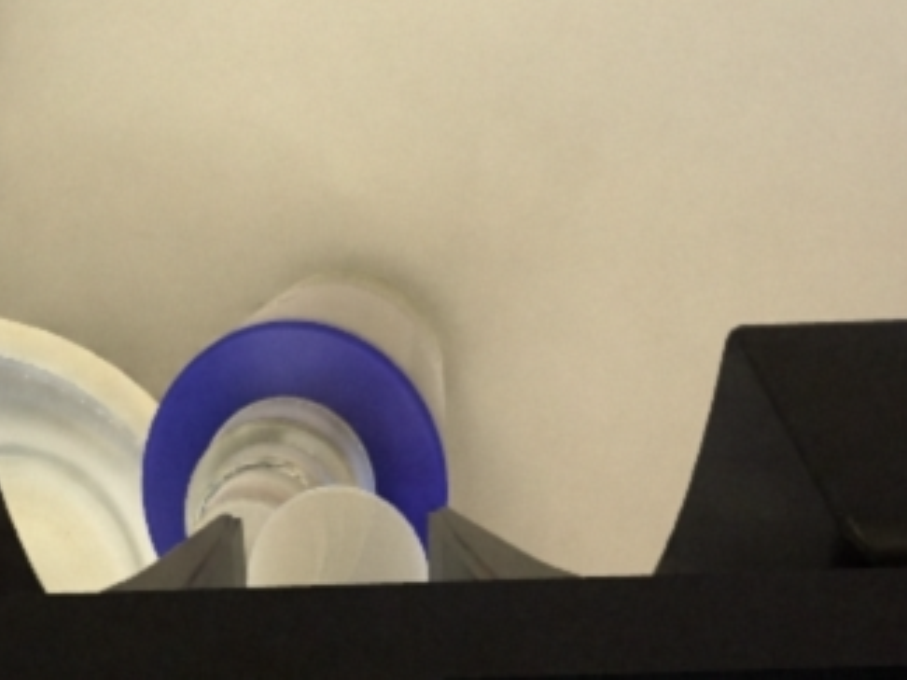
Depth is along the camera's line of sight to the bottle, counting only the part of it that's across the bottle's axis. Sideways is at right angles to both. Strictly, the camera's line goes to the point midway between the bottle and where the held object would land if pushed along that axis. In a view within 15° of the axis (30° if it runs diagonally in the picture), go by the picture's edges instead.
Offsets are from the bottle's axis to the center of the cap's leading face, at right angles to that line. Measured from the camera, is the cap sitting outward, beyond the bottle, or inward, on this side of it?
Inward
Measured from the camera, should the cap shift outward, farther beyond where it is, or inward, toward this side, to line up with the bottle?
Outward
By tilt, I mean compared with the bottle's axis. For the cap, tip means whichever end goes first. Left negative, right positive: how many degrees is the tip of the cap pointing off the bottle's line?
-7°
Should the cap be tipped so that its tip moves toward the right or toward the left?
Its tip should move toward the right.
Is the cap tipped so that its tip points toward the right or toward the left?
Its tip points toward the left.
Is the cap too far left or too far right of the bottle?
right
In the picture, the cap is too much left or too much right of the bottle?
Too much right
